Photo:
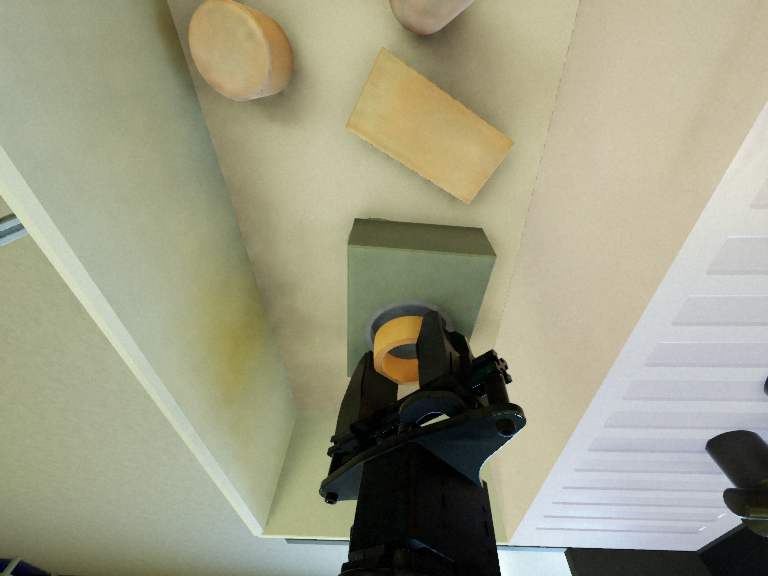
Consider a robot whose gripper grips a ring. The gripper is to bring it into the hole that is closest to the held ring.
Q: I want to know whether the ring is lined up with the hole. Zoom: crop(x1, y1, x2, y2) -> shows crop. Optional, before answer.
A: crop(370, 250, 510, 390)
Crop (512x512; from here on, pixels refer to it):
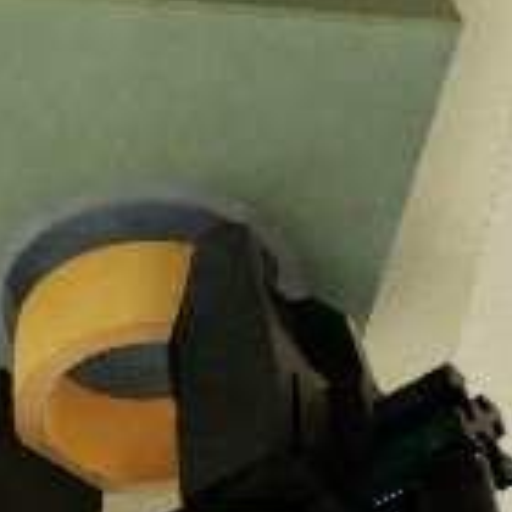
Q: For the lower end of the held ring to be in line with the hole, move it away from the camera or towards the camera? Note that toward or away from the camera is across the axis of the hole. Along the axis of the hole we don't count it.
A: towards
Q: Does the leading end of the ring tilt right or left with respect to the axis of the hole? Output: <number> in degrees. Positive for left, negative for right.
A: 1.2
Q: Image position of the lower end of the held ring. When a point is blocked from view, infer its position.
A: (146, 334)
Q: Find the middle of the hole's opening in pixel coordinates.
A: (143, 311)
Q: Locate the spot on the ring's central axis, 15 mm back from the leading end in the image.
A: (152, 413)
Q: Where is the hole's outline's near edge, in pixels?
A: (138, 199)
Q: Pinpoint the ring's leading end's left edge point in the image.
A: (16, 341)
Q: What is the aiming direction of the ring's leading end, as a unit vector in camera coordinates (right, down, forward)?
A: [0.01, -0.63, 0.78]
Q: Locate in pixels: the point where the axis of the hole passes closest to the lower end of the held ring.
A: (143, 323)
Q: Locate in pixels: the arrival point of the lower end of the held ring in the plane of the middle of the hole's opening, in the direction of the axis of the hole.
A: (145, 323)
